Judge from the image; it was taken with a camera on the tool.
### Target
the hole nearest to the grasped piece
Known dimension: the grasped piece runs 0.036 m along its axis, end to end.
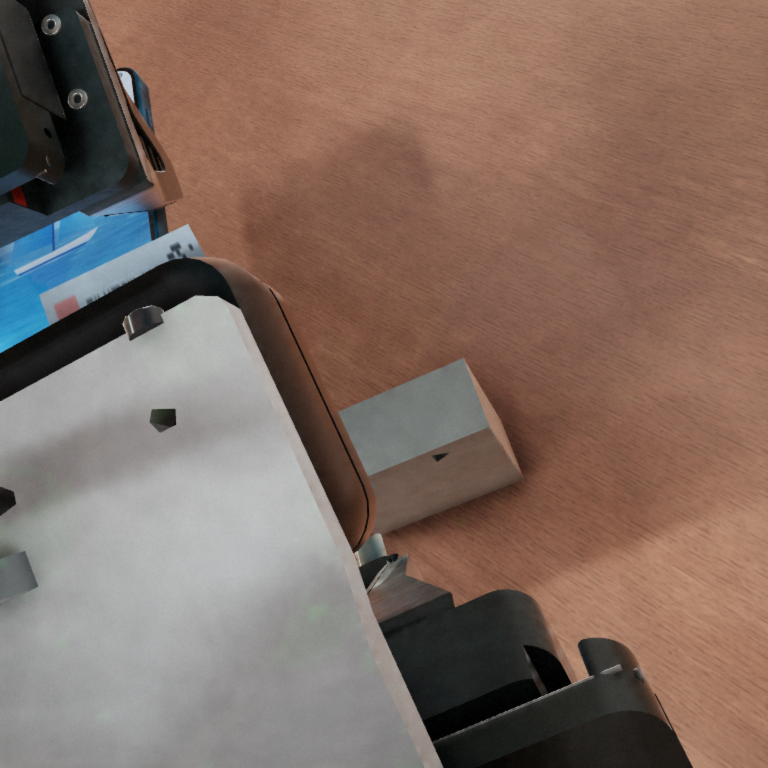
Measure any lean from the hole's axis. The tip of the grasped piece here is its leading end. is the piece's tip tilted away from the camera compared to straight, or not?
yes

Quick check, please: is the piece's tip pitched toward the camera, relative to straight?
No

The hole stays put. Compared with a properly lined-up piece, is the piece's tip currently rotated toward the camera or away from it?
The tip is rotated 13° away from the camera.

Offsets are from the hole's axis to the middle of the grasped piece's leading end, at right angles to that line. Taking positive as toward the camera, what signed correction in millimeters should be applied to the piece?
-2 mm
